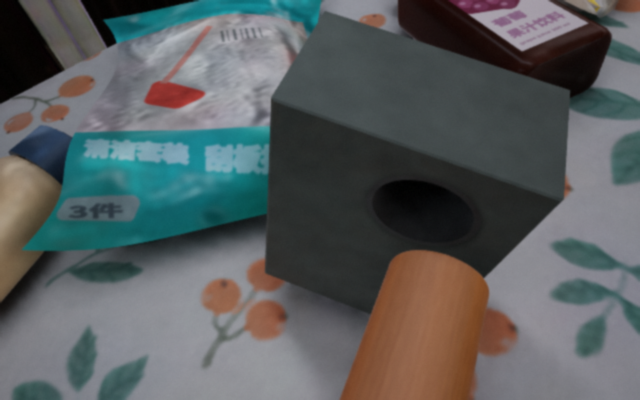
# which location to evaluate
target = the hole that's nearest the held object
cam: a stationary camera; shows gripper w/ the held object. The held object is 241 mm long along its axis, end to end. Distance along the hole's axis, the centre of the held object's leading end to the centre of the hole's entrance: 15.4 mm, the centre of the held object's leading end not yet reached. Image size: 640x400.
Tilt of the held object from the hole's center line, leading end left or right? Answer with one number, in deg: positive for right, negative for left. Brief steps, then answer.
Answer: Leading end at [438, 277]
30 mm back along its center line: [407, 386]
If it were straight, that would be at [413, 388]
The difference has a component of 5.8 px left
At about 4.54 px/mm, that's 5.8 / 4.54 = 1.3 mm
Its tail end leans asin(1.3 / 30) = 2° that way, so its leading end points right
Answer: 2
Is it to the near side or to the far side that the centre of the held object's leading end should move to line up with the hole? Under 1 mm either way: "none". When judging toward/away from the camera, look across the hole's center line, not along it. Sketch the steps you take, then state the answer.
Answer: Leading end at [438, 277], hole at [421, 213]
Gap along the axis ≈ 15.4 mm
Pushed straight in, it lands at [448, 231]
Its miss has a component of 10.9 px to the far side
Scale that way ≈ 2.06 px/mm
Offset = 10.9 / 2.06 = 5.3 mm
Answer: Near side
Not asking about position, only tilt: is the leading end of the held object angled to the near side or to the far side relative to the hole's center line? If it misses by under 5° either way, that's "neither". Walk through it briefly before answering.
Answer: If it were straight, the held object would be seen about 61° from end-on
It's seen about 60° from end-on
Its tail end leans 61 - 60 = 1° to the near side, so its leading end points to the far side
Answer: neither
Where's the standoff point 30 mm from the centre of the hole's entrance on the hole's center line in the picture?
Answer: [394, 308]
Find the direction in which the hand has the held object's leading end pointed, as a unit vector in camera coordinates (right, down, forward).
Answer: [0.38, -0.74, 0.55]
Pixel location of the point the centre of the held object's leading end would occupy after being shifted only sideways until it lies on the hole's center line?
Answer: [408, 258]
